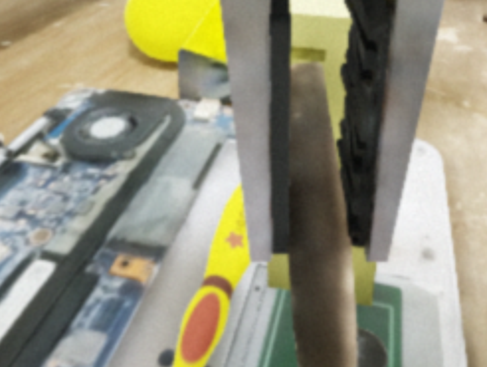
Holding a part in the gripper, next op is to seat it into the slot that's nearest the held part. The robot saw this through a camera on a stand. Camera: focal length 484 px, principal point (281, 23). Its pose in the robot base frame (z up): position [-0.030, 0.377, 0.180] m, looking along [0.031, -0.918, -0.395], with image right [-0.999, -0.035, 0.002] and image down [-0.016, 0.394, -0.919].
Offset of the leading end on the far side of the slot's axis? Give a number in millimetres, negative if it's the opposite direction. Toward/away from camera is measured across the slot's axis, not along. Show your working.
Leading end at (306, 65), slot at (306, 54)
Gap along the axis ≈ 4.4 mm
Pushed straight in, it lands at (308, 59)
Its miss has a component of 4.0 px farther from the camera
Scale that way ≈ 2.88 px/mm
Offset = 4.0 / 2.88 = 1.4 mm
Answer: 1.4
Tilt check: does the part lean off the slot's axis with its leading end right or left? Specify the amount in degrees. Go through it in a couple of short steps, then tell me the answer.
Leading end at (306, 65)
50 mm back along its center line: (314, 190)
If it were straight, that would be at (263, 177)
The difference has a component of 52.5 px right
At about 4.9 px/mm, that's 52.5 / 4.9 = 10.7 mm
Its tail end leans asin(10.7 / 50) = 12° that way, so its leading end points left
Answer: left, 12°
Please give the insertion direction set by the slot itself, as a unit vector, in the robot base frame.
[-0.19, -0.98, 0.00]
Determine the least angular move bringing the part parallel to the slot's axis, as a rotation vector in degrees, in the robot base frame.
[2, 0, -12]
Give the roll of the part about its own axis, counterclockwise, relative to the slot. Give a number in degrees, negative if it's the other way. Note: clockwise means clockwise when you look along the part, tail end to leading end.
5
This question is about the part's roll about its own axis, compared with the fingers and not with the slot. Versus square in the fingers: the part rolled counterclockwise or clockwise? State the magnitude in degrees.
counterclockwise, 5°
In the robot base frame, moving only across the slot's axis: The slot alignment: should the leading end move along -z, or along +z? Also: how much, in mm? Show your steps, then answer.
Move right ≈ -1.1 mm, along [-0.94, 0.18, -0.30]
Move farther from the camera ≈ -1.4 mm, along [0.29, -0.06, -0.95]
z: -1.1 × -0.3 + -1.4 × -0.95 = 1.7 mm
Answer: +z, 1.7 mm
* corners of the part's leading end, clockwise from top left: (290, 63), (321, 61), (321, 67), (291, 69)
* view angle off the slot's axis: 28°
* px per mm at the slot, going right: 3.3
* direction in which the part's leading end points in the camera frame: [0.01, -0.43, 0.90]
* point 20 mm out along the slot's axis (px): (294, 86)
